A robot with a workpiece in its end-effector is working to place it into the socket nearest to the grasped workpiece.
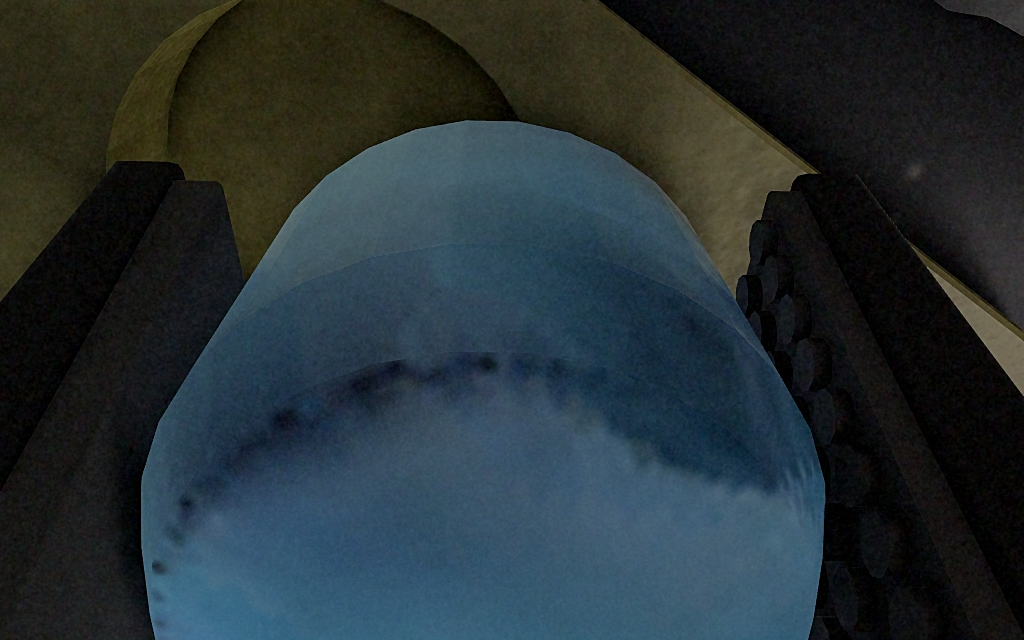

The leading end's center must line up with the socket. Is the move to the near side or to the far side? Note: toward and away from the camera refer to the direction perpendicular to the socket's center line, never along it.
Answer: Near side
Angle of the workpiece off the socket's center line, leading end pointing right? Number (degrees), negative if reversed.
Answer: 1
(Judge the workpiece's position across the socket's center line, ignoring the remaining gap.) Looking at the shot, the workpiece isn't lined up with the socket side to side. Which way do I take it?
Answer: Left
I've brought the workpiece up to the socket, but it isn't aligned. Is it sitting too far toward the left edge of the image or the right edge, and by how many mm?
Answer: The right edge, 16 mm
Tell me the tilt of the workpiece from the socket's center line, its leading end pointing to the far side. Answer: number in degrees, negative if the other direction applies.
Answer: 0
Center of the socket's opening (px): [327, 218]
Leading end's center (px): [489, 354]
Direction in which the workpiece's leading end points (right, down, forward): [-0.02, -0.44, 0.90]
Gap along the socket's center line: 15 mm
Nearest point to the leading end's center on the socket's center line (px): [295, 281]
